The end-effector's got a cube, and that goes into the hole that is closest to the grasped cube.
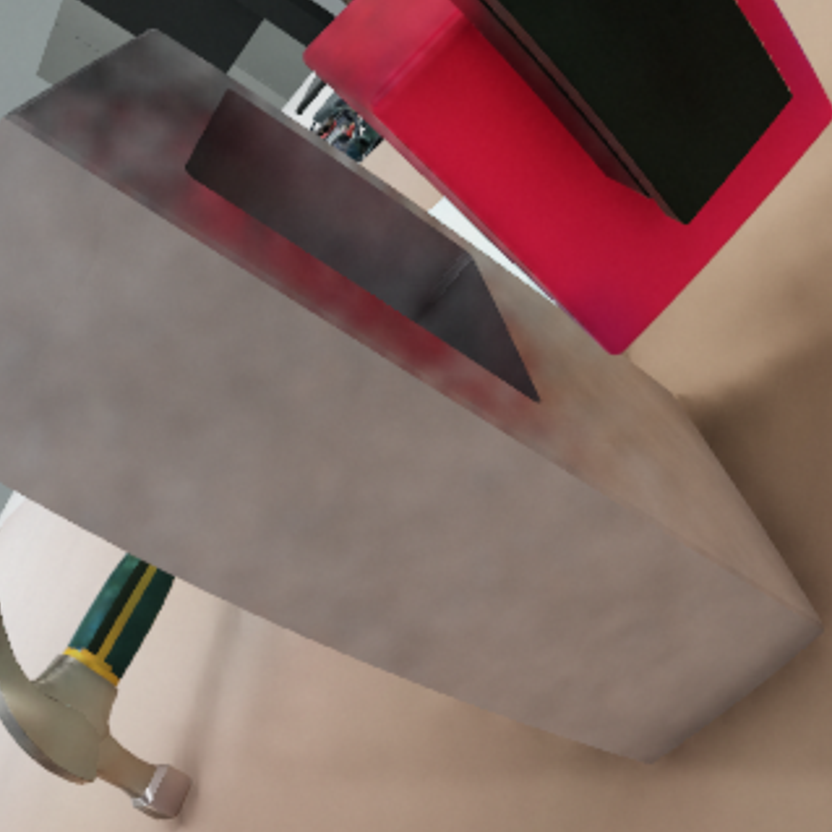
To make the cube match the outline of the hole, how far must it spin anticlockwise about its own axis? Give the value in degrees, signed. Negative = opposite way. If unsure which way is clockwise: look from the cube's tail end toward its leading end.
-6.9

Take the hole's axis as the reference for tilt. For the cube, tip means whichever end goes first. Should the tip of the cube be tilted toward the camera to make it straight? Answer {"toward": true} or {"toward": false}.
{"toward": false}

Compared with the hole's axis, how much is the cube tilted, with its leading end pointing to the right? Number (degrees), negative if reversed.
-5.7

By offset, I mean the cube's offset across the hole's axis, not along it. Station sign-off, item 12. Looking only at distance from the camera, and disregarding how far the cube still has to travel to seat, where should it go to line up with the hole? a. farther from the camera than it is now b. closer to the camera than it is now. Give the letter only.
b

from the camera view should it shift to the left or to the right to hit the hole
to the left

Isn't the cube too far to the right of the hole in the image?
Yes

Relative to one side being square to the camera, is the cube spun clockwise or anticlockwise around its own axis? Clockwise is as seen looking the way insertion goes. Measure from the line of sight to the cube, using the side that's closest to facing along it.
Anticlockwise
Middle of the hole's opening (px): (364, 222)
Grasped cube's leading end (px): (446, 193)
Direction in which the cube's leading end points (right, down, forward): [-0.68, 0.71, 0.18]
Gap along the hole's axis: 10 mm
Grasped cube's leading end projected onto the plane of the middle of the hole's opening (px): (403, 247)
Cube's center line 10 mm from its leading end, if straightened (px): (488, 140)
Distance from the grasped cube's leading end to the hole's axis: 7 mm
